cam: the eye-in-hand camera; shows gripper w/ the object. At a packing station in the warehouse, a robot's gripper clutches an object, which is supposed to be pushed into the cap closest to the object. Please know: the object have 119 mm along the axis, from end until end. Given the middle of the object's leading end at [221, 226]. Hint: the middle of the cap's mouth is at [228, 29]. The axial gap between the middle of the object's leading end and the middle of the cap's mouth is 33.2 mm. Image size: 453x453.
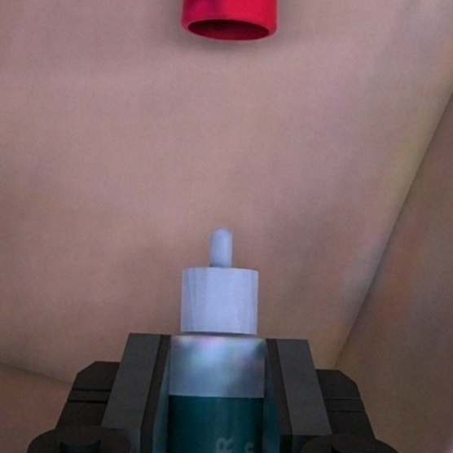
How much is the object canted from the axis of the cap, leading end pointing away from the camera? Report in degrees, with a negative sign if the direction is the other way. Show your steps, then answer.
Leading end at [221, 226]
30 mm back along its center line: [216, 412]
If it were straight, that would be at [213, 410]
The difference has a component of 2.3 px closer to the camera
At about 0.89 px/mm, that's 2.3 / 0.89 = 2.6 mm
Its tail end leans asin(2.6 / 30) = 5° that way, so its leading end points farther from the camera
So: 5

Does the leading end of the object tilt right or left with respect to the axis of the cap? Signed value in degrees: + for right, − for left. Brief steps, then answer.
Leading end at [221, 226]
30 mm back along its center line: [216, 412]
If it were straight, that would be at [213, 410]
The difference has a component of 3.7 px right
At about 6.19 px/mm, that's 3.7 / 6.19 = 0.6 mm
Its tail end leans asin(0.6 / 30) = 1° that way, so its leading end points left
So: -1

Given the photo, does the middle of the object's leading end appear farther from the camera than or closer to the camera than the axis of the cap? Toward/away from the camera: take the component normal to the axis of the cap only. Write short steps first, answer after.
Leading end at [221, 226], cap at [228, 29]
Gap along the axis ≈ 33.2 mm
Pushed straight in, it lands at [231, 27]
Its miss has a component of 2.7 px closer to the camera
Scale that way ≈ 1.49 px/mm
Offset = 2.7 / 1.49 = 1.8 mm
So: Closer

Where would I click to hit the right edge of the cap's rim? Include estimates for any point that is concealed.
[269, 31]

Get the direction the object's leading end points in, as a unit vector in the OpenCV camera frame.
[0.02, -0.99, 0.13]

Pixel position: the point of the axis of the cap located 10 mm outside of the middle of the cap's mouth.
[225, 88]
